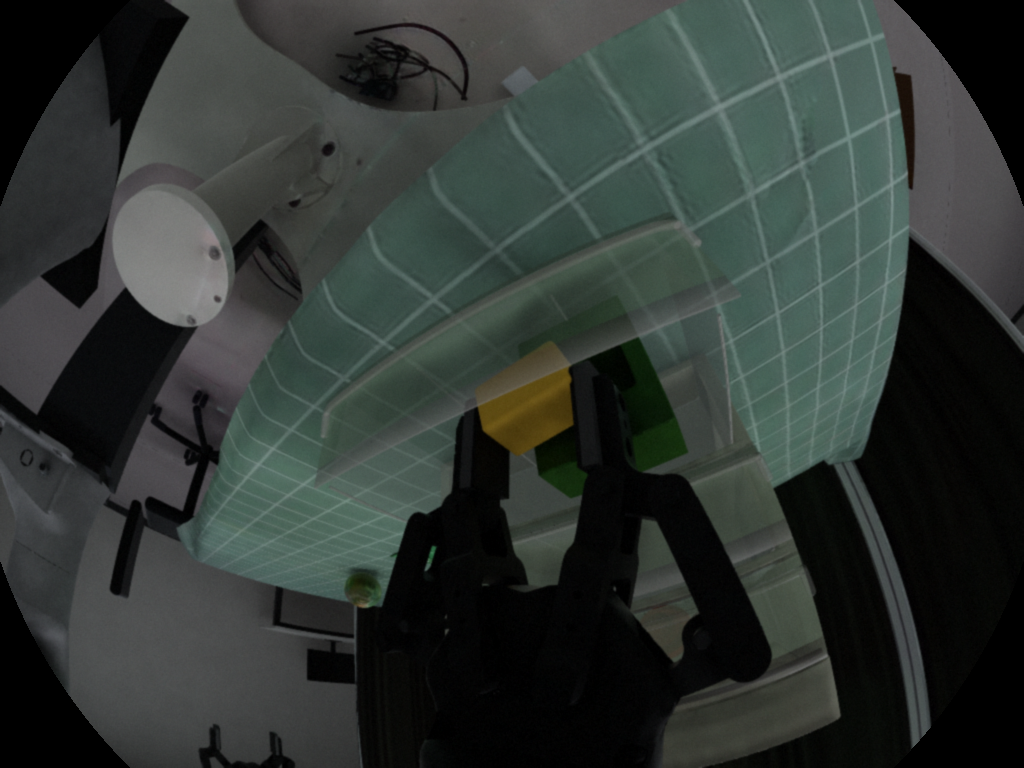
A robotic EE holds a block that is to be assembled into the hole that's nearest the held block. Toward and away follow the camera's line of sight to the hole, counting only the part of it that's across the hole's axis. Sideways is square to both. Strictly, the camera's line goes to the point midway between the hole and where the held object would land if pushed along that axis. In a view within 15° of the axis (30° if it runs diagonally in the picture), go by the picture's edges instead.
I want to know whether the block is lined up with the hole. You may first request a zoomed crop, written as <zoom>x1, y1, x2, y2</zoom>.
<zoom>410, 290, 660, 540</zoom>
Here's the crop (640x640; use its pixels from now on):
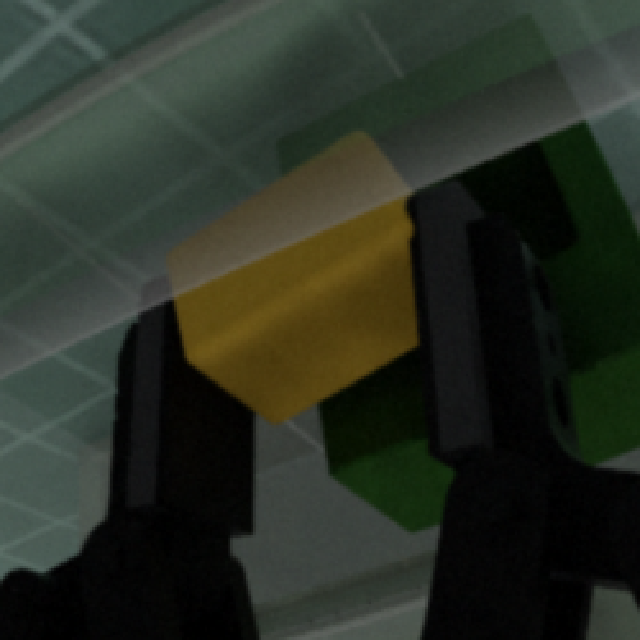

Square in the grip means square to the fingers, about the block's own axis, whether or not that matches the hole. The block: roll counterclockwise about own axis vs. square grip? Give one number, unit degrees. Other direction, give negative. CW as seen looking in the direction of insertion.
19

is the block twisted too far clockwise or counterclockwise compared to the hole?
counterclockwise

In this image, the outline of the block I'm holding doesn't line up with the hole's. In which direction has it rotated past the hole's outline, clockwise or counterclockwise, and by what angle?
Counterclockwise, 8°.

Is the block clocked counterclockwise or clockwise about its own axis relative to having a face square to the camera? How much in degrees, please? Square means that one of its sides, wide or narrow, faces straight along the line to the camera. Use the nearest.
clockwise, 19°

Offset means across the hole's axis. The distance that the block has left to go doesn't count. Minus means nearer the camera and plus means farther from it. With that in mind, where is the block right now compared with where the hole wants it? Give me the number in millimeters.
-4.0 mm

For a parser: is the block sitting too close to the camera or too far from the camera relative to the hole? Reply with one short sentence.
It is too close to the camera.

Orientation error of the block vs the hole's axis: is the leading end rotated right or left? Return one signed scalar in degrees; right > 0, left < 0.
1

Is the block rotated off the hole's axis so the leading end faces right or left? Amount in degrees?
right, 1°

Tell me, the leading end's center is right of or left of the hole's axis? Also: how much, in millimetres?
left, 20.8 mm

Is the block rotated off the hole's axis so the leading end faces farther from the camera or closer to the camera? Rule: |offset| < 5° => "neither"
neither

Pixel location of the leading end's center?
(354, 320)

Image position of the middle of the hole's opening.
(455, 235)

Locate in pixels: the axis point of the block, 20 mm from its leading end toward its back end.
(288, 253)

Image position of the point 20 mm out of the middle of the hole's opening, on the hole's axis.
(403, 162)

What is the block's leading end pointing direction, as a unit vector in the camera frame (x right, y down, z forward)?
[0.54, 0.53, 0.66]

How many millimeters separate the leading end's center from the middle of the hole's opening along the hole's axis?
4.4 mm

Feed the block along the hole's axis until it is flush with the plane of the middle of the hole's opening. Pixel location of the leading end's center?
(367, 333)
